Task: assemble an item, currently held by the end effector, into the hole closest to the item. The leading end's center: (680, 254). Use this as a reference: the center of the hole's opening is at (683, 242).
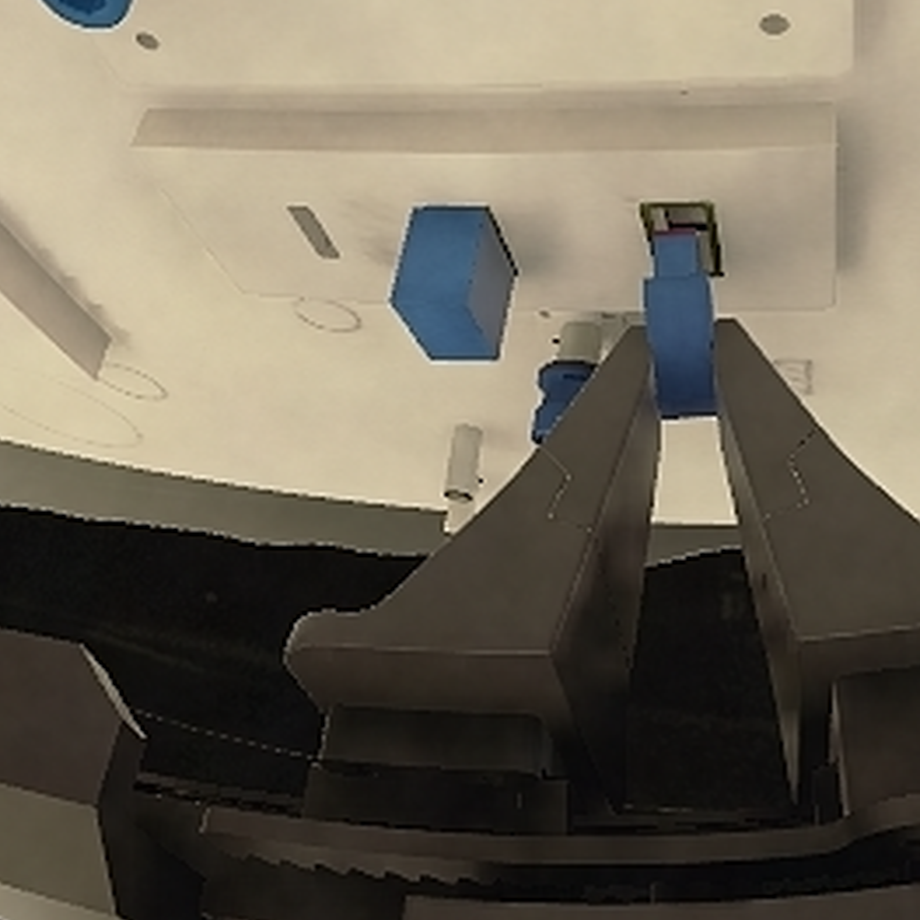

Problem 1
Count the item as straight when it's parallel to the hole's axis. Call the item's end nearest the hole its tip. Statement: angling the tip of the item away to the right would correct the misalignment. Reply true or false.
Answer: true
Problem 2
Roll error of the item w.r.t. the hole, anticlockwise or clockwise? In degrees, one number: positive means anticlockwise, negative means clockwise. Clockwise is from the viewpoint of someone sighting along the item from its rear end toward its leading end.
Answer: -1
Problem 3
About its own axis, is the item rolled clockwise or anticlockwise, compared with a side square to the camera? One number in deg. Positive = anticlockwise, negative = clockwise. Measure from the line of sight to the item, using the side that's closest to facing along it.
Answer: 4
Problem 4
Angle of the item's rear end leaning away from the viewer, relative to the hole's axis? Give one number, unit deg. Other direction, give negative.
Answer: 5
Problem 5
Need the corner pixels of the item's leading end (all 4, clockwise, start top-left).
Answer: (652, 230), (696, 226), (705, 276), (665, 279)
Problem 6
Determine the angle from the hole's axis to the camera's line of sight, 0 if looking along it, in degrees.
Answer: 59
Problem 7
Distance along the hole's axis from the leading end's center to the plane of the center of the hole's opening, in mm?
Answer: 2.3 mm
